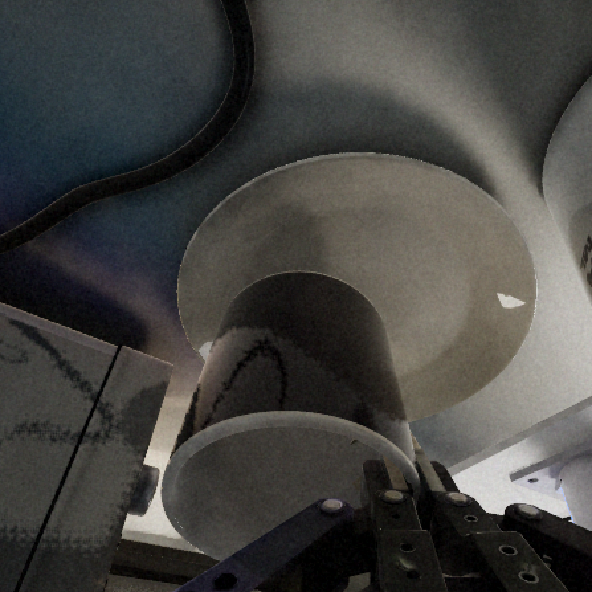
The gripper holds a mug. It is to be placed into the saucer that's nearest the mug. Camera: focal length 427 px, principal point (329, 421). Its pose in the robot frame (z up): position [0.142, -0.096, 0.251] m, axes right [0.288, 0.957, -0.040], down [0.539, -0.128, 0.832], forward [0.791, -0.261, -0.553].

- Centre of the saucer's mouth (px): (353, 336)
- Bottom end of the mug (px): (304, 350)
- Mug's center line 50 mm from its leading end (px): (300, 414)
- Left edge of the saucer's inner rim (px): (186, 327)
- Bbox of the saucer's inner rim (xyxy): [182, 163, 533, 426]
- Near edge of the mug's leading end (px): (304, 268)
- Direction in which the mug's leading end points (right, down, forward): [-0.01, -0.67, 0.74]
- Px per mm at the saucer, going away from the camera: 1.3
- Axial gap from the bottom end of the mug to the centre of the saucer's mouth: 19.0 mm
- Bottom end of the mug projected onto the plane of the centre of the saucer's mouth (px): (306, 324)
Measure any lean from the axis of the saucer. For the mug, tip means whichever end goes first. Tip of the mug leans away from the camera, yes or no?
Yes
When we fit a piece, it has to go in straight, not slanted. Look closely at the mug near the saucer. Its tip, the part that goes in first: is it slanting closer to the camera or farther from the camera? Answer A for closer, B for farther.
B
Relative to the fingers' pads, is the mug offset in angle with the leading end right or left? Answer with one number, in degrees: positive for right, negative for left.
-1
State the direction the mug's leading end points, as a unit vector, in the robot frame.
[0.22, -0.12, -0.97]
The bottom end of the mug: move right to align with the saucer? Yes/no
Yes
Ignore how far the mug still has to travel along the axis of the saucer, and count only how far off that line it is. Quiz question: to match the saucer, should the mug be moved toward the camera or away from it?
Away from it
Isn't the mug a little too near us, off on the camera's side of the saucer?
Yes
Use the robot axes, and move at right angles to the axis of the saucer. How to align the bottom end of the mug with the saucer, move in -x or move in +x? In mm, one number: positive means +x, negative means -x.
+15.6
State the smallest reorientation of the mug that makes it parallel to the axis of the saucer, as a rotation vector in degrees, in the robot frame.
[7, 13, 0]
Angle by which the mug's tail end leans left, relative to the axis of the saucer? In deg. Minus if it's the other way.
-2
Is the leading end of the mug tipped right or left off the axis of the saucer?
Left
